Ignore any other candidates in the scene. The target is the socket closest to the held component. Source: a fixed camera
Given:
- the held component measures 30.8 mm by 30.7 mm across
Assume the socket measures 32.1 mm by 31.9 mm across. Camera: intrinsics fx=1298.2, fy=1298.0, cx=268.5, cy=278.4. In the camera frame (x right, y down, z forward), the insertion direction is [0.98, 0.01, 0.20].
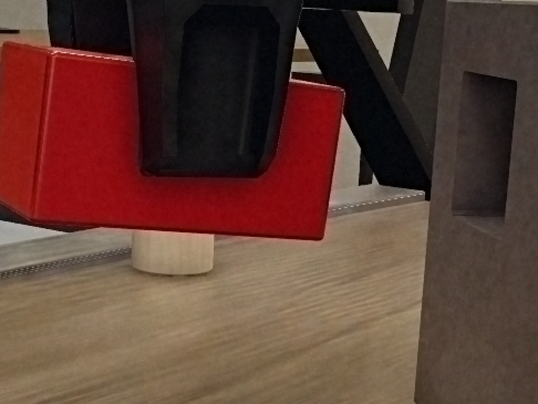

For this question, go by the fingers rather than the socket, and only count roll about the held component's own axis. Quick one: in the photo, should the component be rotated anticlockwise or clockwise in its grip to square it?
It should be rotated anticlockwise in its grip.
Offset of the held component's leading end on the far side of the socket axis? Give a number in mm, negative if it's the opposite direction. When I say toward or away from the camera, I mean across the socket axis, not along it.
6.7
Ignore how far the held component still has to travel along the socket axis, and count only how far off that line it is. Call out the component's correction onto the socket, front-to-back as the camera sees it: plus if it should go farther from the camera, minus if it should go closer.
-6.7 mm
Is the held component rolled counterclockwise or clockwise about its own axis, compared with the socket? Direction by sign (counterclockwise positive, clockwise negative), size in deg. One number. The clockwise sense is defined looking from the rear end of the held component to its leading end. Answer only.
0
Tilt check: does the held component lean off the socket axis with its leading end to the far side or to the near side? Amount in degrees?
far side, 17°
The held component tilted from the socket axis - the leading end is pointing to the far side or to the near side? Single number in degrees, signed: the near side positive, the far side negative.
-17
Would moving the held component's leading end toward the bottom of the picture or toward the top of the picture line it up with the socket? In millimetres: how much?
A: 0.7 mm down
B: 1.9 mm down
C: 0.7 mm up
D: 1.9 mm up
D
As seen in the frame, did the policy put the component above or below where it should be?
Below
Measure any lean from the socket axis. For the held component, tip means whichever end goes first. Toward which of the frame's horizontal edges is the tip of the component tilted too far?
Toward the bottom edge
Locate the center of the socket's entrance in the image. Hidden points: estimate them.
(482, 152)
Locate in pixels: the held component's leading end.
(300, 156)
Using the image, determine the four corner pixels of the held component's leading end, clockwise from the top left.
(277, 76), (348, 88), (326, 242), (258, 215)
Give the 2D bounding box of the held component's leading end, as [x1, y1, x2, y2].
[258, 76, 348, 242]
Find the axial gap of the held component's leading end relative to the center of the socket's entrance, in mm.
37.3 mm
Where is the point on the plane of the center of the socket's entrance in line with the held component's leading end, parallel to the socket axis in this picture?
(470, 161)
